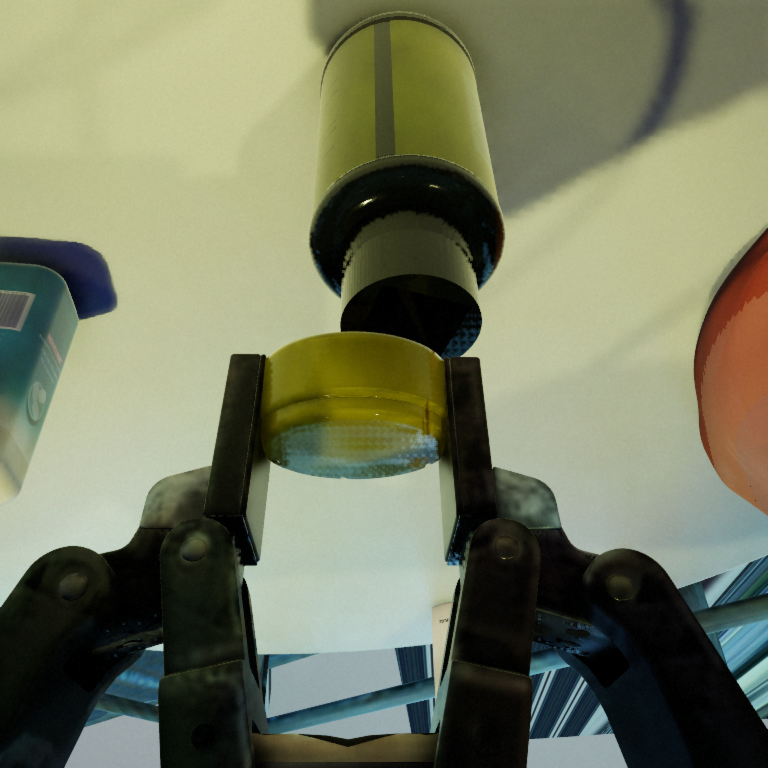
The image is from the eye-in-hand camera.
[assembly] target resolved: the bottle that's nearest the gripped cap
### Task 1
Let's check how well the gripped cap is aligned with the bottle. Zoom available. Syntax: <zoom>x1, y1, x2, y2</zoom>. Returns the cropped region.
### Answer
<zoom>160, 150, 600, 590</zoom>
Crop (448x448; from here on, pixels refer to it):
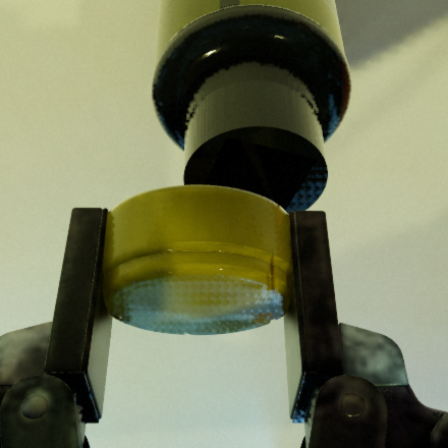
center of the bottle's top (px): (255, 179)
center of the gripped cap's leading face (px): (198, 231)
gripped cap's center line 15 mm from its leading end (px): (198, 298)
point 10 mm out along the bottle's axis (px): (257, 213)
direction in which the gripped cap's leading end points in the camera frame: [-0.01, -0.91, 0.42]
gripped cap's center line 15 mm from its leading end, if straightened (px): (197, 289)
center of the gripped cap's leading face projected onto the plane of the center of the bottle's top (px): (199, 178)
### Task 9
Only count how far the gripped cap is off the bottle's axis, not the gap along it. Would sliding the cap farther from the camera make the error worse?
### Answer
No
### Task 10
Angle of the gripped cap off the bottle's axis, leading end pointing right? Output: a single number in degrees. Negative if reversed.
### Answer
0.2
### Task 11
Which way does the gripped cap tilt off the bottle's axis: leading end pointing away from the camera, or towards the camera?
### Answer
towards
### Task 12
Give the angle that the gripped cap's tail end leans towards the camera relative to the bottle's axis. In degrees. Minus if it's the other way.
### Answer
-13.5
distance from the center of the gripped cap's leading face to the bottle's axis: 12.7 mm
